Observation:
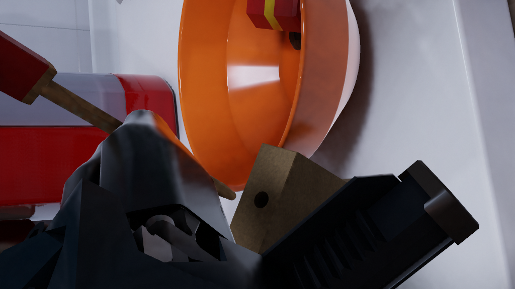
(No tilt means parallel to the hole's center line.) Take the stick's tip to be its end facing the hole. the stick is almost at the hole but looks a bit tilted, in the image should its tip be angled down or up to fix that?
its tip should be angled up.
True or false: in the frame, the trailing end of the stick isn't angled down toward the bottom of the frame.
True
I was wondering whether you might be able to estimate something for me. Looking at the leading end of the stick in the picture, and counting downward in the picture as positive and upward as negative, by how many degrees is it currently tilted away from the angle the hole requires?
+5°
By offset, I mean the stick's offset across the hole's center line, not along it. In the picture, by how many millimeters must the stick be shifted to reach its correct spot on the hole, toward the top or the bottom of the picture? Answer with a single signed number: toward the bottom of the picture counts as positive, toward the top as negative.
-3 mm
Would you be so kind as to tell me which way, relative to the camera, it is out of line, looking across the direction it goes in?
Toward the camera
